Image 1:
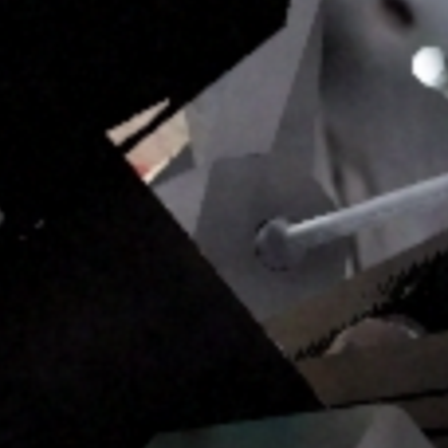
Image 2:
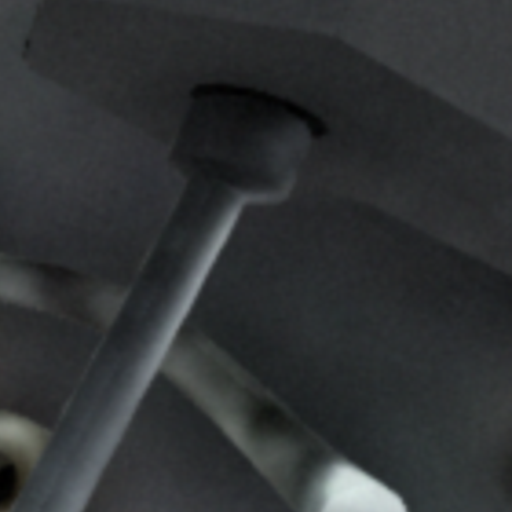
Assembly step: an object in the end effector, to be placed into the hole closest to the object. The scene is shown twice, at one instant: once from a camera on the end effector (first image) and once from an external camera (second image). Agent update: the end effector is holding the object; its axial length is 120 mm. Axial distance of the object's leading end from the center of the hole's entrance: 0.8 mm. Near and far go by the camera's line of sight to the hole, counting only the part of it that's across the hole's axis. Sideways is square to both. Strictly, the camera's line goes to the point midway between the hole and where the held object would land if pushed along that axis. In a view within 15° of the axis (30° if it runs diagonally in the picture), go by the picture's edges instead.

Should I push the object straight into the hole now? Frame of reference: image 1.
Not yet. Swing the object's rear end 6° away from the camera, pivoting on its leading end. Move the object 0.6 mm away from the camera. Then slide it straight in.
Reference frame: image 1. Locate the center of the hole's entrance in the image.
(275, 245)
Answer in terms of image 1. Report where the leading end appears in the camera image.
(275, 245)
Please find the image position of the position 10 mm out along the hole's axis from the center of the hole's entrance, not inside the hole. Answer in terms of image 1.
(312, 230)
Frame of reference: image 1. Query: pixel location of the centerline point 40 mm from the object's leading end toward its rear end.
(428, 193)
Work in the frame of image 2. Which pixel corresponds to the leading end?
(251, 119)
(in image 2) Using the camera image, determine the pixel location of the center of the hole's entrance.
(257, 111)
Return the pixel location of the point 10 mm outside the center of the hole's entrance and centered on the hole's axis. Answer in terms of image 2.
(190, 248)
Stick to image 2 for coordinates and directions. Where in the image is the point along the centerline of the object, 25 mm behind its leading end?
(76, 455)
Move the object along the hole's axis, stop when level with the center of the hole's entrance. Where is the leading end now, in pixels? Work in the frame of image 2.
(256, 108)
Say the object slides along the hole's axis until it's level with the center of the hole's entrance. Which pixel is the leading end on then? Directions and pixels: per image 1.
(272, 247)
